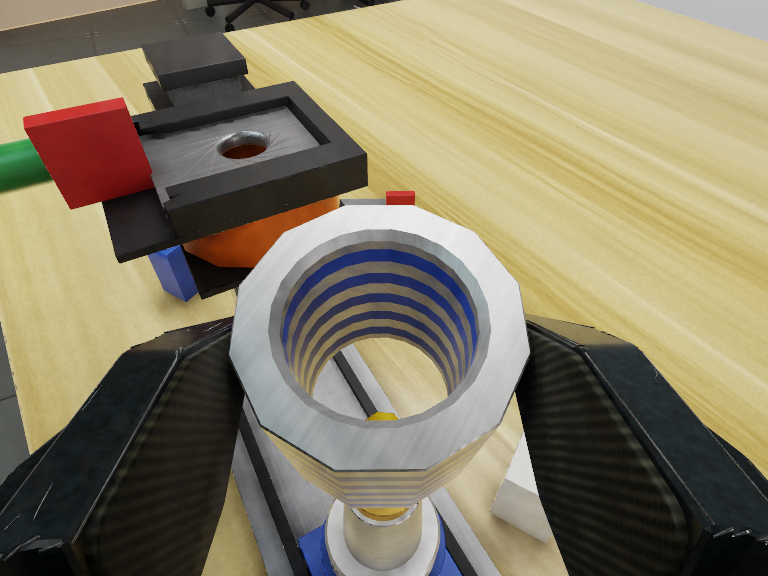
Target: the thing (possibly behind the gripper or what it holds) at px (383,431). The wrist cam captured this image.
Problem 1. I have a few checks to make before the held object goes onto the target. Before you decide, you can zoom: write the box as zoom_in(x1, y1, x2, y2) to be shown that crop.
zoom_in(210, 230, 530, 550)
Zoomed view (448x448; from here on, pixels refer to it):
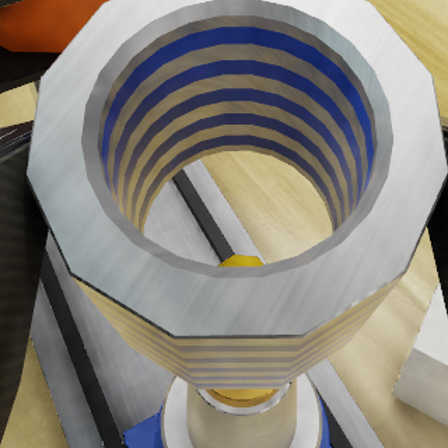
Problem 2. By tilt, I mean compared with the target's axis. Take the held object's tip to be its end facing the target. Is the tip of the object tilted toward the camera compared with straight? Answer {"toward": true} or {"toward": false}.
{"toward": false}
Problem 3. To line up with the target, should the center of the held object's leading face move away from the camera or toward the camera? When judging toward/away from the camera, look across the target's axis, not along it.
away
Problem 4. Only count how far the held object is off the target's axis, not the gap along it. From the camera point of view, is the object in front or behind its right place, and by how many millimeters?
In front, 1.9 mm
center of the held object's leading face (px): (238, 240)
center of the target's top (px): (242, 281)
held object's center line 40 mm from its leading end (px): (237, 137)
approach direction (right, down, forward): [-0.01, 0.69, 0.72]
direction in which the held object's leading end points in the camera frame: [-0.01, 0.51, 0.86]
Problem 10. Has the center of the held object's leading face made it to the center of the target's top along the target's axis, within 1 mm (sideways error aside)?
no
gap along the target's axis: 18.4 mm
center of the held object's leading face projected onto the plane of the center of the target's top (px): (238, 291)
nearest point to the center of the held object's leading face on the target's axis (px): (243, 230)
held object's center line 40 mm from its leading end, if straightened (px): (238, 75)
